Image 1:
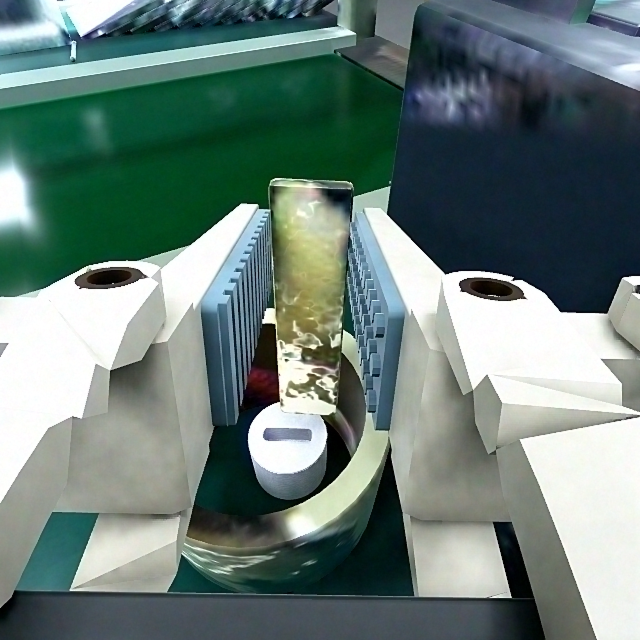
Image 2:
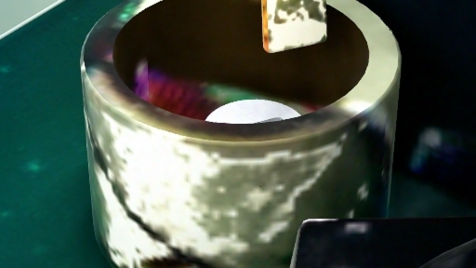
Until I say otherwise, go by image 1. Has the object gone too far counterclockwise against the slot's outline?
No
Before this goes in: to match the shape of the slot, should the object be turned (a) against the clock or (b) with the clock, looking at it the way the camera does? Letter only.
a
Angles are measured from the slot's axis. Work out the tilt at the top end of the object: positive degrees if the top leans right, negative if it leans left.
+2°
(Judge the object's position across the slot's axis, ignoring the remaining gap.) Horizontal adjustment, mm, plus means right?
-8.5 mm
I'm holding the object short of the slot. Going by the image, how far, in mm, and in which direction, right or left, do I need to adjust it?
8.5 mm, left
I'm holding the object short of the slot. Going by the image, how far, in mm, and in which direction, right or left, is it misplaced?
8.5 mm, right
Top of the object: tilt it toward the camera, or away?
Toward
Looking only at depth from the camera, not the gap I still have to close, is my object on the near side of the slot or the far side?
It's on the near side.
